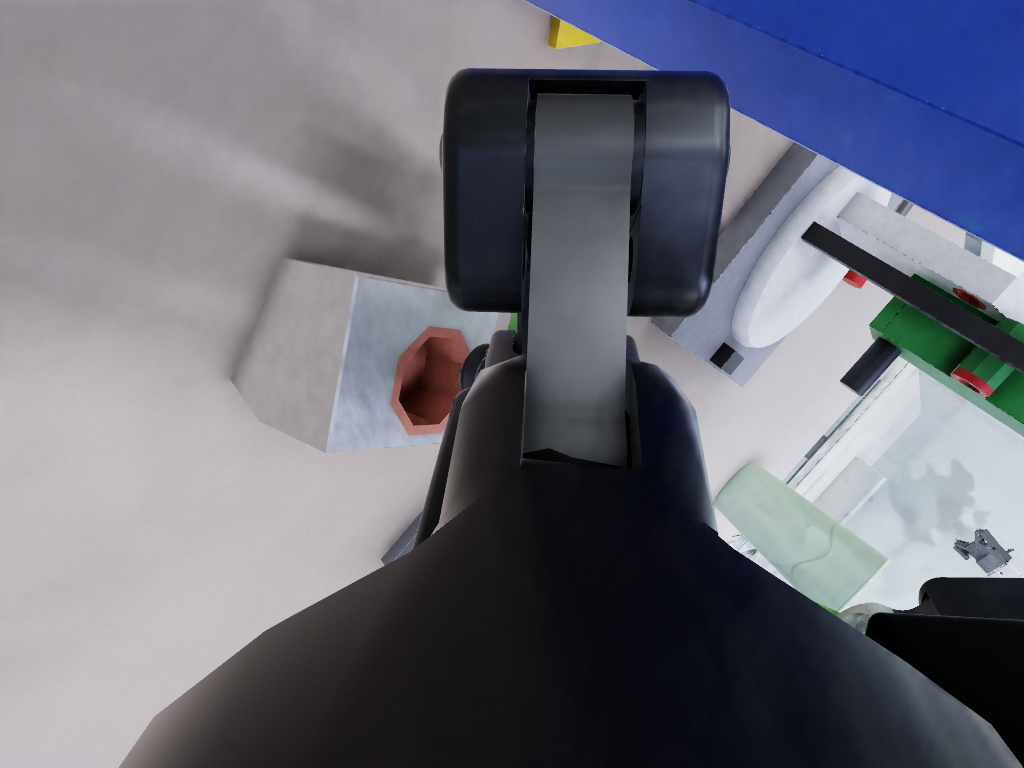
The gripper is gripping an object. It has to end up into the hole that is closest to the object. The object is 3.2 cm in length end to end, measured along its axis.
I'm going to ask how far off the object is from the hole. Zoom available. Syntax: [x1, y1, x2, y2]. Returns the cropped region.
[330, 260, 550, 480]
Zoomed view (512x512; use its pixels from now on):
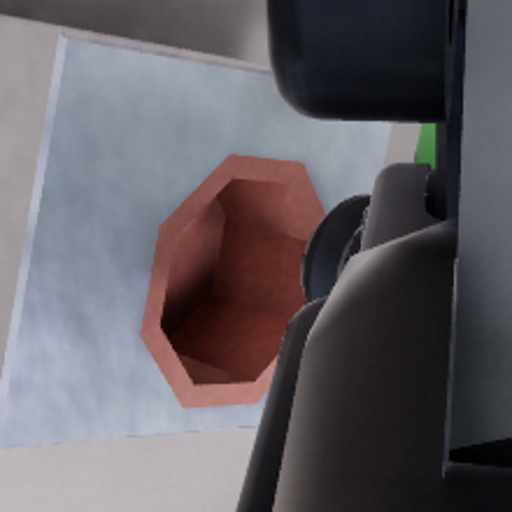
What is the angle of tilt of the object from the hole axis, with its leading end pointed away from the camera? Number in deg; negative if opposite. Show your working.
Leading end at [342, 260]
10 mm back along its center line: [402, 279]
If it were straight, that would be at [406, 280]
The difference has a component of 3.7 px toward the camera
At about 5.14 px/mm, that's 3.7 / 5.14 = 0.7 mm
Its tail end leans asin(0.7 / 10) = 4° that way, so its leading end points away from the camera
=> +4
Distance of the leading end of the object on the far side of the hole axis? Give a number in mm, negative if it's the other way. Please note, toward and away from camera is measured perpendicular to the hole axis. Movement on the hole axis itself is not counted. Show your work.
Leading end at [342, 260], hole at [243, 283]
Gap along the axis ≈ 10.8 mm
Pushed straight in, it lands at [276, 240]
Its miss has a component of 18.6 px away from the camera
Scale that way ≈ 5.45 px/mm
Offset = 18.6 / 5.45 = 3.4 mm
=> +3.4
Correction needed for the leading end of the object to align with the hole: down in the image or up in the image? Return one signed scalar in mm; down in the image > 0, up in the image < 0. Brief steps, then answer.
Leading end at [342, 260], hole at [243, 283]
Gap along the axis ≈ 10.8 mm
Pushed straight in, it lands at [276, 240]
Its miss has a component of 50.6 px up in the image
Scale that way ≈ 8.15 px/mm
Offset = 50.6 / 8.15 = 6.2 mm
=> +6.2
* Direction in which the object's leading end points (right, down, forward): [-0.73, -0.23, 0.64]
